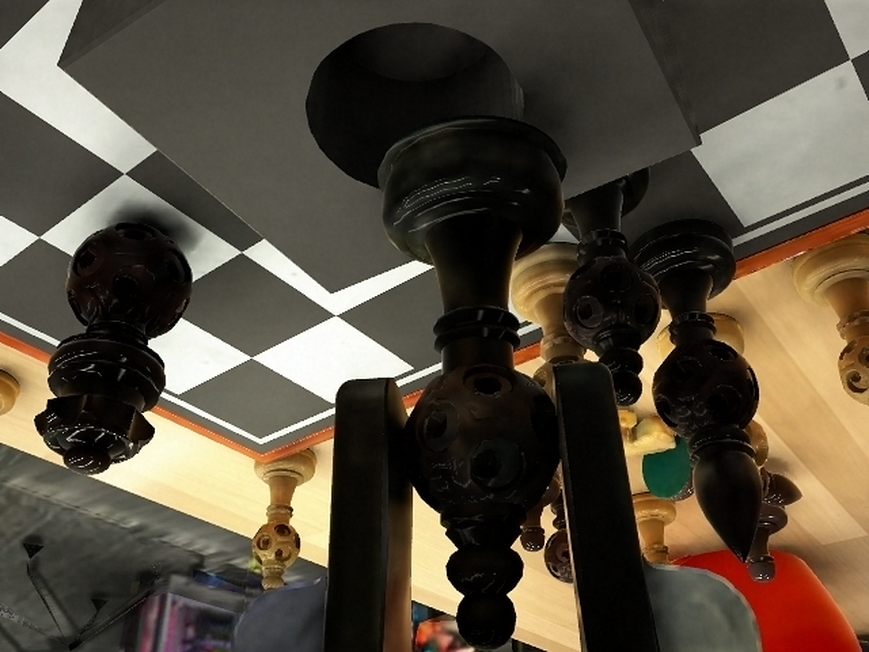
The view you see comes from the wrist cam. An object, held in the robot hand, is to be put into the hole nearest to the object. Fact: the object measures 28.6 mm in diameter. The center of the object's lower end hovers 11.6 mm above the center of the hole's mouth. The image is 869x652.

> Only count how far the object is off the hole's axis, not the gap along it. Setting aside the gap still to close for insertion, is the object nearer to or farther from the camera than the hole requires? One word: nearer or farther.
farther

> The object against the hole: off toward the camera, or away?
away

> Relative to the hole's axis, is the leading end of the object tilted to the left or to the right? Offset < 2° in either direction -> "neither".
neither

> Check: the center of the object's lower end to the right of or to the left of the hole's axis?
right

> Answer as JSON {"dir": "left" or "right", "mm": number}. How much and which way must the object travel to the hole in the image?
{"dir": "left", "mm": 8.7}

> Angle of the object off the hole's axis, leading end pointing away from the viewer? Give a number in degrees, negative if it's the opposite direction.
-11.4

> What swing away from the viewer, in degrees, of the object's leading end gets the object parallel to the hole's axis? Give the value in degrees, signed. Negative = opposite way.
11.4
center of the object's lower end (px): (471, 172)
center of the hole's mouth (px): (415, 117)
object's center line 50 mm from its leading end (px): (487, 497)
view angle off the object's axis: 56.0°
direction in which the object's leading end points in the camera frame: [-0.02, -0.92, 0.40]
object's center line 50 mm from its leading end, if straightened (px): (484, 471)
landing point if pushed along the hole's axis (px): (469, 121)
